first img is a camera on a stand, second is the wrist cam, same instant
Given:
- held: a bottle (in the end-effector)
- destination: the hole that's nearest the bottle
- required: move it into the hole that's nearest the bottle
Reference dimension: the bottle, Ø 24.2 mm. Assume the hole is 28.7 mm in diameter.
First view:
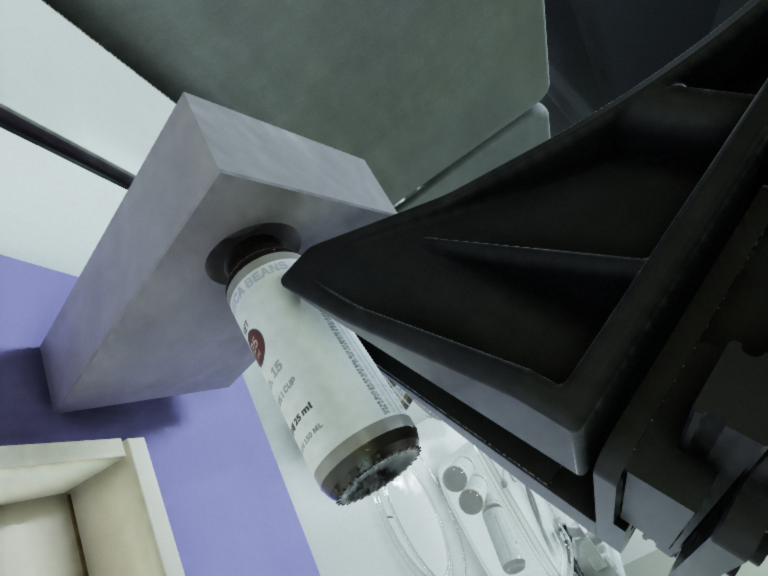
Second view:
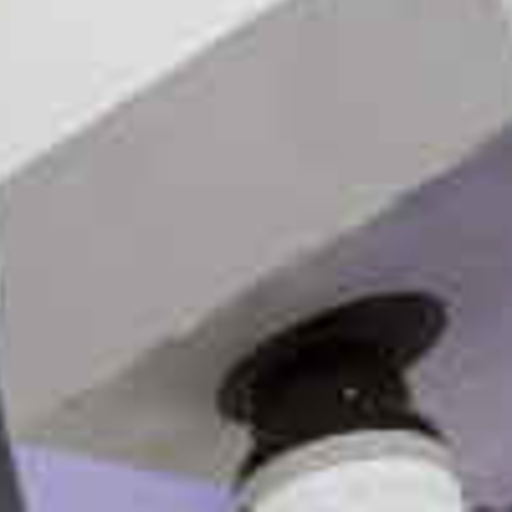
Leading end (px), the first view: [255, 259]
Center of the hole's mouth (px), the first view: [255, 255]
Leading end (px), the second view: [326, 384]
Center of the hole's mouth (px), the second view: [334, 360]
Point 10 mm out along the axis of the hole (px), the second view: [362, 454]
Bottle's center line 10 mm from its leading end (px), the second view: [341, 480]
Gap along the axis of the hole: 2 mm
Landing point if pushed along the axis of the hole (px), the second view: [320, 365]
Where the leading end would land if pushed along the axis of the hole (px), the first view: [252, 253]
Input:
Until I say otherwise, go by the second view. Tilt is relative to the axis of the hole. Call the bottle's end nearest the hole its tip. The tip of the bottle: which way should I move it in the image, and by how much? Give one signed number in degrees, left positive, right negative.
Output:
8°
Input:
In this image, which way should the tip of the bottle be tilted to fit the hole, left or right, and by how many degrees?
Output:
Left, 8 degrees
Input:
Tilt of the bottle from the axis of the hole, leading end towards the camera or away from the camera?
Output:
Away
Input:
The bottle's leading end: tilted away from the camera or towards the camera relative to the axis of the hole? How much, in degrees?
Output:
Away, 7 deg
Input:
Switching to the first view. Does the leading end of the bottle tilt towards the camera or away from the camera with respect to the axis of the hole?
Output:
Away
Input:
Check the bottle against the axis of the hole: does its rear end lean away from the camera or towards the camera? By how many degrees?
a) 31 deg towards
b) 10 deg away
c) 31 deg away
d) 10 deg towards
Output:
d
